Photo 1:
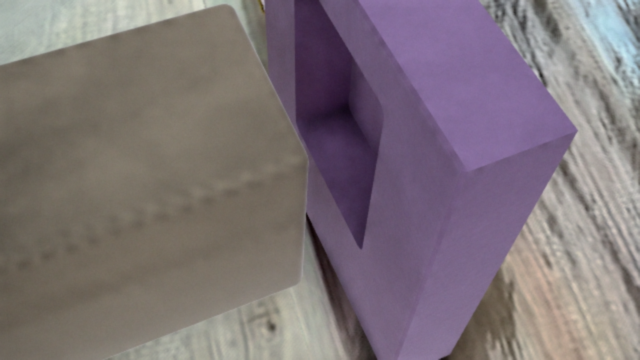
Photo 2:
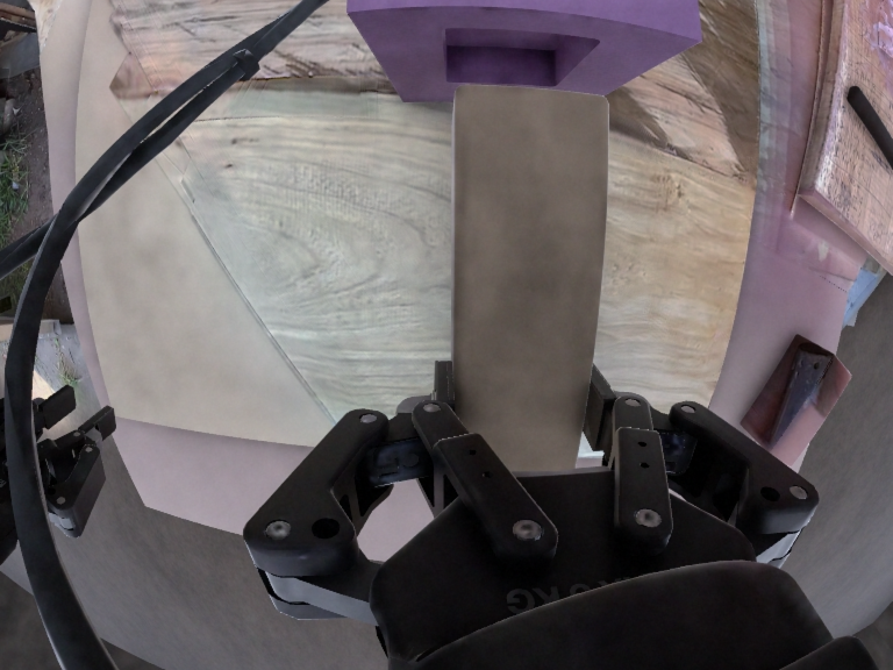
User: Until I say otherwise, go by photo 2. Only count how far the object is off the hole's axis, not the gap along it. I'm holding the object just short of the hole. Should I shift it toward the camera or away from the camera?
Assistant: I should shift it toward the camera.
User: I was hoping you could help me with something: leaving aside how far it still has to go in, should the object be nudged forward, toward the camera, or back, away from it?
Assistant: forward
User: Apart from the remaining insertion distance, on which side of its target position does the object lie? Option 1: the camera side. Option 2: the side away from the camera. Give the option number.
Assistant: 2
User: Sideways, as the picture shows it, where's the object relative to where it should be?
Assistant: Too far right
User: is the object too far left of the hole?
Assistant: no
